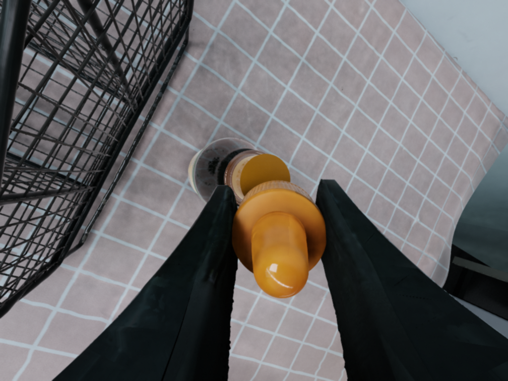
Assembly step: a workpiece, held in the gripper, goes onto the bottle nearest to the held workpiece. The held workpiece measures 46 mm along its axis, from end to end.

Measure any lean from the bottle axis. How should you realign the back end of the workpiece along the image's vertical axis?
Tilt it up
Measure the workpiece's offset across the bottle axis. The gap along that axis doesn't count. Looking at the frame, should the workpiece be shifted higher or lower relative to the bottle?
Higher
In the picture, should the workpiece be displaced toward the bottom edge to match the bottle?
No
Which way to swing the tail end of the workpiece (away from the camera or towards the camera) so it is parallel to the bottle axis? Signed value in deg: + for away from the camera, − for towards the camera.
22
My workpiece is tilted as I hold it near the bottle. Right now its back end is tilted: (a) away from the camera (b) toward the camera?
b
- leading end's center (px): [277, 220]
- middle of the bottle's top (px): [266, 181]
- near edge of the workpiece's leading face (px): [239, 205]
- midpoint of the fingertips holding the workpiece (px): [275, 200]
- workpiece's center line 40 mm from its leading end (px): [279, 267]
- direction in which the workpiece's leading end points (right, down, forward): [0.09, -0.12, 0.99]
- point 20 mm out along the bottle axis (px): [285, 184]
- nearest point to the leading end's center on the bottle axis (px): [284, 184]
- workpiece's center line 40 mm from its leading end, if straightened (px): [351, 259]
